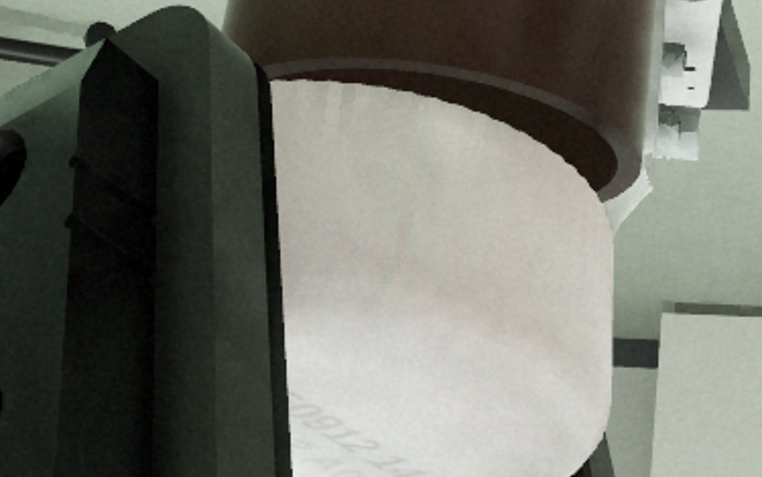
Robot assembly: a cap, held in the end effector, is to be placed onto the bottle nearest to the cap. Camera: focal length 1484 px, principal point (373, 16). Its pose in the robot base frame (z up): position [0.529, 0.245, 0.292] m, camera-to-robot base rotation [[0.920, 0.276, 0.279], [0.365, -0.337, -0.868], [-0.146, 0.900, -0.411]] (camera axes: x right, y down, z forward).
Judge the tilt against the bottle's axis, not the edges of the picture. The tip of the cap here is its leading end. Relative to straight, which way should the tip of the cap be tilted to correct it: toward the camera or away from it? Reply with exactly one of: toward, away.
toward
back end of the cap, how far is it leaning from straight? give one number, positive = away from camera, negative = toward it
-13°
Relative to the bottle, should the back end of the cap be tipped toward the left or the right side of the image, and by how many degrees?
Toward the left side, 3 degrees
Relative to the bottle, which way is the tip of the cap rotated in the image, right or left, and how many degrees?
Left, 3 degrees
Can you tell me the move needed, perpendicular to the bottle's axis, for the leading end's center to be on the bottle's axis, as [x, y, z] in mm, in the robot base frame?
[4.6, 2.3, 0.0]
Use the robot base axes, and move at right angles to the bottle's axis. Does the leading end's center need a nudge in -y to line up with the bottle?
No
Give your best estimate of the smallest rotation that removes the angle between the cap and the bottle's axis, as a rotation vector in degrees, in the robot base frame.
[13, 2, 0]
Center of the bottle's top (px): (419, 148)
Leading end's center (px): (340, 231)
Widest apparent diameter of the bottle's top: 436 px
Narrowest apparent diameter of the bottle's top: 148 px
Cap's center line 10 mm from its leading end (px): (326, 351)
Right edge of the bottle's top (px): (638, 181)
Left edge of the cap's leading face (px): (73, 201)
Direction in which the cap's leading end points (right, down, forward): [0.09, -0.79, 0.60]
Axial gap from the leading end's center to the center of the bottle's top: 7.5 mm
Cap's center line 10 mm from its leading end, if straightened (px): (319, 360)
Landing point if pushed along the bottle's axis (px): (355, 141)
